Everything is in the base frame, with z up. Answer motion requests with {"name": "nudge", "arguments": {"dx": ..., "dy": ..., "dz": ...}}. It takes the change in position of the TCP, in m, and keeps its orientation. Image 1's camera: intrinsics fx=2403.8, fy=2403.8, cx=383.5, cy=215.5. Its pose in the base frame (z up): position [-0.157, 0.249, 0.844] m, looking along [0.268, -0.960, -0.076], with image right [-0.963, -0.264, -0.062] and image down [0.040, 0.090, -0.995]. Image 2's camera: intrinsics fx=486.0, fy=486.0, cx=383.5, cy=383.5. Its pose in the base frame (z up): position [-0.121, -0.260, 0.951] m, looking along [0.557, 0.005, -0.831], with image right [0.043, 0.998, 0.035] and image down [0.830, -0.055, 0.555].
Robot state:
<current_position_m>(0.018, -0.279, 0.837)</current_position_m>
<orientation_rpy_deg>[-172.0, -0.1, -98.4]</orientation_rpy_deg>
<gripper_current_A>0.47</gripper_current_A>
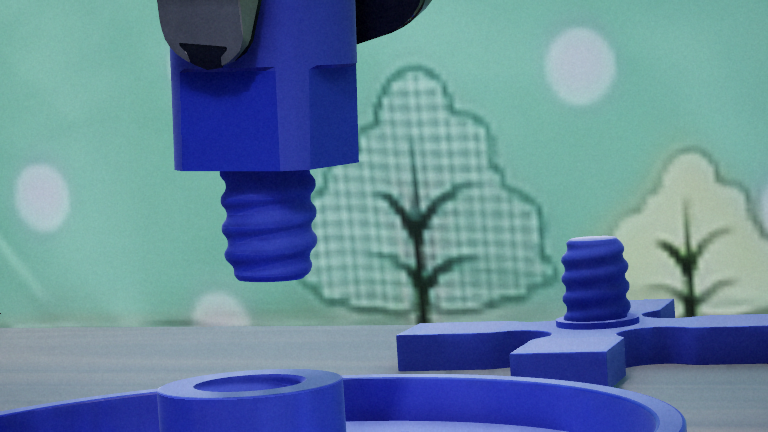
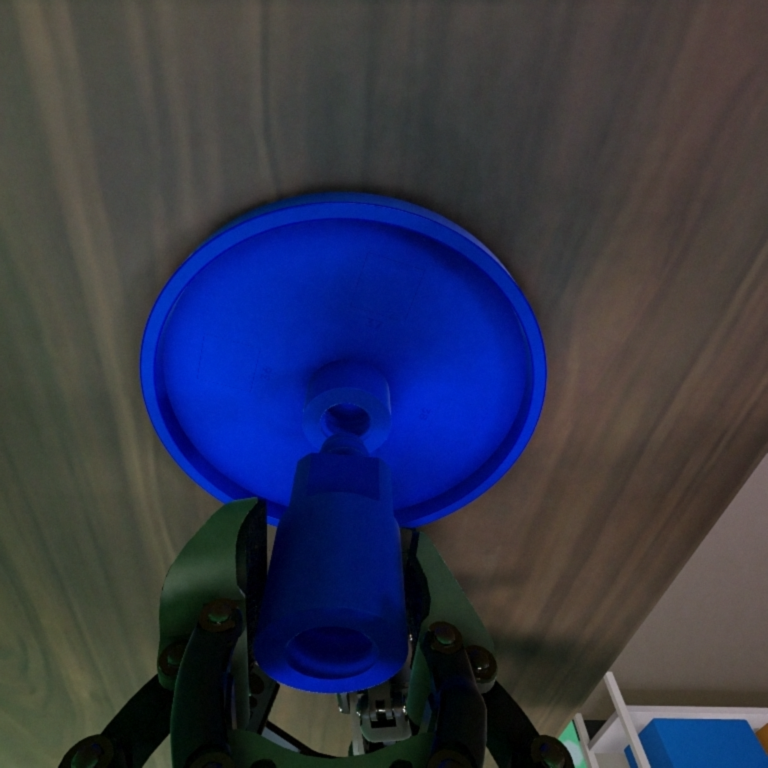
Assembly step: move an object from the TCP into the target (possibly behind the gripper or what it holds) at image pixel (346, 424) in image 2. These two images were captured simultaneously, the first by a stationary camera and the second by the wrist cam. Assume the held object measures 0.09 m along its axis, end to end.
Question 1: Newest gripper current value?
0.47 A
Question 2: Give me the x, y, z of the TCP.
(0.018, -0.279, 0.837)
